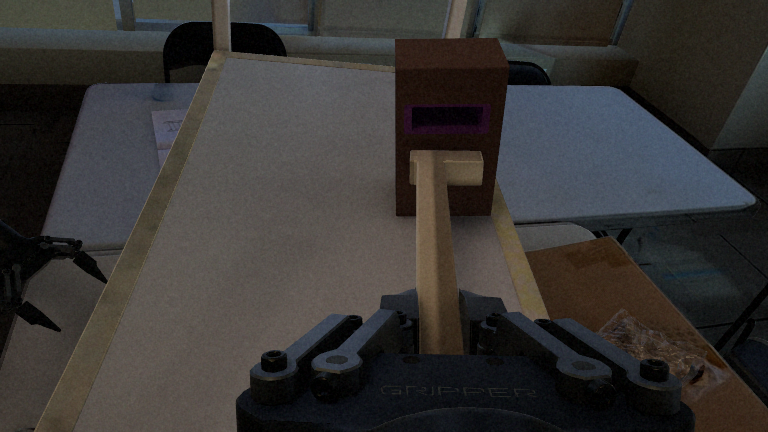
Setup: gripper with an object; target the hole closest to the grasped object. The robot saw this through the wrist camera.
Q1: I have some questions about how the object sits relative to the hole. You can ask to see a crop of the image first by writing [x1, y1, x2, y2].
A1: [310, 92, 650, 432]
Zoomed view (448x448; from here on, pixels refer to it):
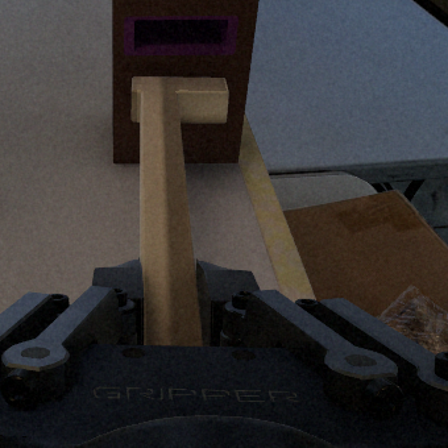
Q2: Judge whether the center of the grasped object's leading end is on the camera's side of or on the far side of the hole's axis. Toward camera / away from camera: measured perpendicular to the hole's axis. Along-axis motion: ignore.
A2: far side
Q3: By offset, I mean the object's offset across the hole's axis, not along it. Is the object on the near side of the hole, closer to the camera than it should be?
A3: No
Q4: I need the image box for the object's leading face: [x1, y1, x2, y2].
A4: [131, 75, 225, 108]
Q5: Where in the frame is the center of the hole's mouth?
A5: (180, 36)
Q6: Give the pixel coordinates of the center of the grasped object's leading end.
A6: (177, 92)
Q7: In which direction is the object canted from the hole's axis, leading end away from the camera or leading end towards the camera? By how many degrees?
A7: away, 7 deg
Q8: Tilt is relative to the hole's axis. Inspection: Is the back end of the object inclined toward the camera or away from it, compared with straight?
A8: The back end is inclined 7° toward the camera.
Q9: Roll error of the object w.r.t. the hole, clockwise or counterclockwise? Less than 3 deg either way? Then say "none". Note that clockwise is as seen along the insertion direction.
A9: none
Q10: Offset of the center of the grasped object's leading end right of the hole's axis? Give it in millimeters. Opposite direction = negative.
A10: -5.2
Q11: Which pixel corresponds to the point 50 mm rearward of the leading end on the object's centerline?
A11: (183, 145)
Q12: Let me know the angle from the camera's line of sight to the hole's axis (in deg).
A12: 28 deg
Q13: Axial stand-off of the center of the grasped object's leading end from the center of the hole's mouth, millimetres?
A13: 21.2 mm
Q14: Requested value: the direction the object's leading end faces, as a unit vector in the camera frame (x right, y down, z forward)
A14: [0.05, -0.51, 0.86]
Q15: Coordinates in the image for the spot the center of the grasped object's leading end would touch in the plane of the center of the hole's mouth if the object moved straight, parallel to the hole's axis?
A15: (174, 68)
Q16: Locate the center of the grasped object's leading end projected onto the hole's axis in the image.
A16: (184, 58)
